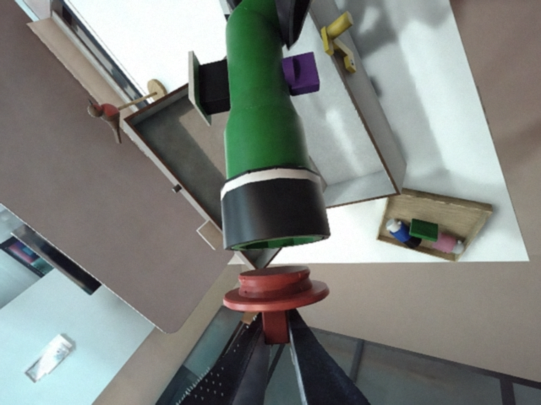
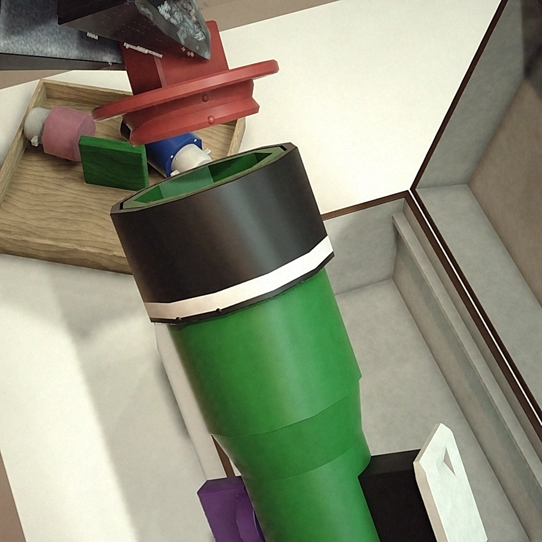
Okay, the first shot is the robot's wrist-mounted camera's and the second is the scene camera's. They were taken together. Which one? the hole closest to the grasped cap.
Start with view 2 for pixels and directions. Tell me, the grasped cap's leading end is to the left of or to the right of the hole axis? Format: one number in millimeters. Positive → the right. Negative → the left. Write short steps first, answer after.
Leading end at (196, 129), hole at (202, 176)
Gap along the axis ≈ 14.4 mm
Pushed straight in, it lands at (212, 174)
Its miss has a component of 9.7 px to the right
Scale that way ≈ 3.27 px/mm
Offset = 9.7 / 3.27 = 3.0 mm
Final answer: 3.0

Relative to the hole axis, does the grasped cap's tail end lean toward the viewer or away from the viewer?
Away

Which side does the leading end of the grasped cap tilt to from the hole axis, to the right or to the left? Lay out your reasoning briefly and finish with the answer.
Leading end at (196, 129)
20 mm back along its center line: (178, 64)
If it were straight, that would be at (173, 66)
The difference has a component of 4.9 px to the right
At about 3.34 px/mm, that's 4.9 / 3.34 = 1.5 mm
Its tail end leans asin(1.5 / 20) = 4° that way, so its leading end points to the left
Final answer: Left
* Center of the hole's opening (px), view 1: (277, 244)
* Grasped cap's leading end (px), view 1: (274, 270)
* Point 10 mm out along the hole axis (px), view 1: (279, 261)
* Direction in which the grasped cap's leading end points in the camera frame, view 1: [-0.10, -0.98, 0.17]
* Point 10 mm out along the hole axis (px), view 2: (191, 146)
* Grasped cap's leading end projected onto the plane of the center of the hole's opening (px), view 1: (271, 244)
